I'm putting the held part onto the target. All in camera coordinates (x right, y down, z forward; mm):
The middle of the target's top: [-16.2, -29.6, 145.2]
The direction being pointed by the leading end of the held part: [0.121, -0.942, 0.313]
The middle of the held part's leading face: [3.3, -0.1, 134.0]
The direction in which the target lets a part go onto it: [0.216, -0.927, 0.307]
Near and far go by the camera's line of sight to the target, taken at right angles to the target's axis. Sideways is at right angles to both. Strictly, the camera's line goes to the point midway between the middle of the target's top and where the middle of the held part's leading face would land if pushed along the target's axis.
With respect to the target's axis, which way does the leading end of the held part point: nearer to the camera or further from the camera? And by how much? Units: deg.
further, 0.8 degrees

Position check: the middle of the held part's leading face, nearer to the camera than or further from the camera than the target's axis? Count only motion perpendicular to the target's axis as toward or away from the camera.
nearer

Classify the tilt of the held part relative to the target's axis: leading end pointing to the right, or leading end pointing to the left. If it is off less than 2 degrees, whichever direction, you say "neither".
left

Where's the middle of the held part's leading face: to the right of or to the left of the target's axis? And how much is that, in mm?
right, 25.4 mm
